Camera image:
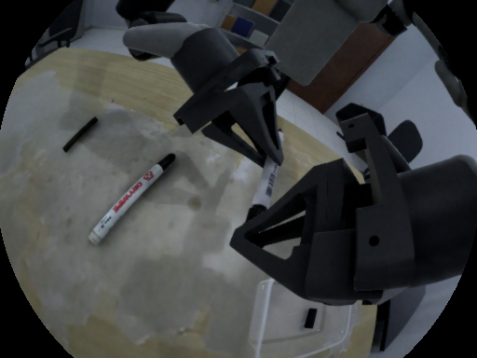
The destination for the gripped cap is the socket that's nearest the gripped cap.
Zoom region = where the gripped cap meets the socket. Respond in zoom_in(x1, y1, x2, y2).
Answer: zoom_in(200, 160, 300, 260)
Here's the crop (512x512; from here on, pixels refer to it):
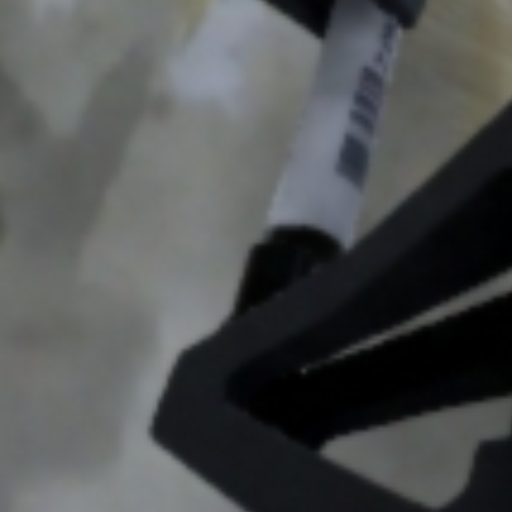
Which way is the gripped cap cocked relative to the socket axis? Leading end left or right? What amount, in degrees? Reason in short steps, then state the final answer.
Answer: Leading end at (284, 258)
10 mm back along its center line: (270, 313)
If it were straight, that would be at (267, 313)
The difference has a component of 2.6 px right
At about 6.48 px/mm, that's 2.6 / 6.48 = 0.4 mm
Its back end leans asin(0.4 / 10) = 2° that way, so its leading end points left
So: Left, 2°
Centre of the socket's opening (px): (304, 247)
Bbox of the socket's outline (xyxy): [268, 226, 341, 266]
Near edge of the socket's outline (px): (310, 228)
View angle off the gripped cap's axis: 60°
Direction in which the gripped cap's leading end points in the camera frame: [0.27, -0.73, 0.63]
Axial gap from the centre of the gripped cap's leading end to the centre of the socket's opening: 3.0 mm
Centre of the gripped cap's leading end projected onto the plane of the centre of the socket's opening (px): (289, 243)
